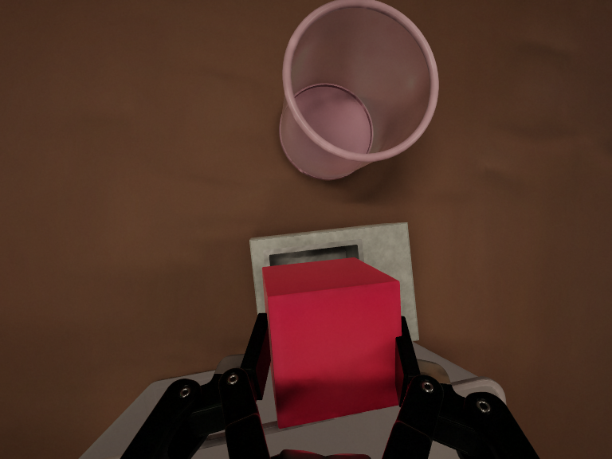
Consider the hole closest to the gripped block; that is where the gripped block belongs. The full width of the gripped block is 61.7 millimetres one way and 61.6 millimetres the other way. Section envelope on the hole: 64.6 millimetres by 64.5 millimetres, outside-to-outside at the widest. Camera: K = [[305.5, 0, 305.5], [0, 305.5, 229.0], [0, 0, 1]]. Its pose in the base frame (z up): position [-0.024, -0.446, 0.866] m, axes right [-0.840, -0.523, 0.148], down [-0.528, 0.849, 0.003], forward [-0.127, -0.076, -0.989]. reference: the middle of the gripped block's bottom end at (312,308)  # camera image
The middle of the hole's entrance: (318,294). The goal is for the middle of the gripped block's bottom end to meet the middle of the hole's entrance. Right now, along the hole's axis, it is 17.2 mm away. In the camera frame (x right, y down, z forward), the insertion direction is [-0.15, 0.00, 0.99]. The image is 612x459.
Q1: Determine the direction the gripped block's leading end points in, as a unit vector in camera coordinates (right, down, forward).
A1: [-0.18, -0.09, 0.98]
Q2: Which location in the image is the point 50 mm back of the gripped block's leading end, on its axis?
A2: (333,342)
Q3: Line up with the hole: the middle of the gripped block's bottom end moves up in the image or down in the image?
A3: up
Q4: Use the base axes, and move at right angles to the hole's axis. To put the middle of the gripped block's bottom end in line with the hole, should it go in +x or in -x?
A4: -x
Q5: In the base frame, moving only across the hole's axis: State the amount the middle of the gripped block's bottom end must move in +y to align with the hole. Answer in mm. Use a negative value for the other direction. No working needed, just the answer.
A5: -8.2
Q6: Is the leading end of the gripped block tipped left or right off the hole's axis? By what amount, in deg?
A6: left, 2.0°
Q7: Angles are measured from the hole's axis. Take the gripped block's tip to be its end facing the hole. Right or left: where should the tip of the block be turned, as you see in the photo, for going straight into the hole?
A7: right
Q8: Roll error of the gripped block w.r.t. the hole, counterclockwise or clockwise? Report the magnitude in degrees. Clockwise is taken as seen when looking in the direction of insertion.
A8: clockwise, 1.4°
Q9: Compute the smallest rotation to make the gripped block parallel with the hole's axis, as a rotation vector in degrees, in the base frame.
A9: [3, 4, 0]
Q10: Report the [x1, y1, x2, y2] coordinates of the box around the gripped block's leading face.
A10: [261, 257, 359, 360]
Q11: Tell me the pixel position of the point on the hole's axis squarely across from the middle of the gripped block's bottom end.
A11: (323,300)
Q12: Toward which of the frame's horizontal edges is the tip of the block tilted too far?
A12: Toward the top edge
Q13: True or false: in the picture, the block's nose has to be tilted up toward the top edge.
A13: False
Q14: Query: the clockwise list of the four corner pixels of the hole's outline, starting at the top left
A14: (268,254), (357,244), (366,332), (278,346)
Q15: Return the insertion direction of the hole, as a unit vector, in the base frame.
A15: [0.00, 0.00, -1.00]
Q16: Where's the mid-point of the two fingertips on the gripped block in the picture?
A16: (331,319)
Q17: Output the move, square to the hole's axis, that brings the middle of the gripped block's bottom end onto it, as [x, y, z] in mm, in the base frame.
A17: [-3.7, -8.2, 0.0]
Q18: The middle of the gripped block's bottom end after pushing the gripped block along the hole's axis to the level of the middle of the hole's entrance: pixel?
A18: (308,301)
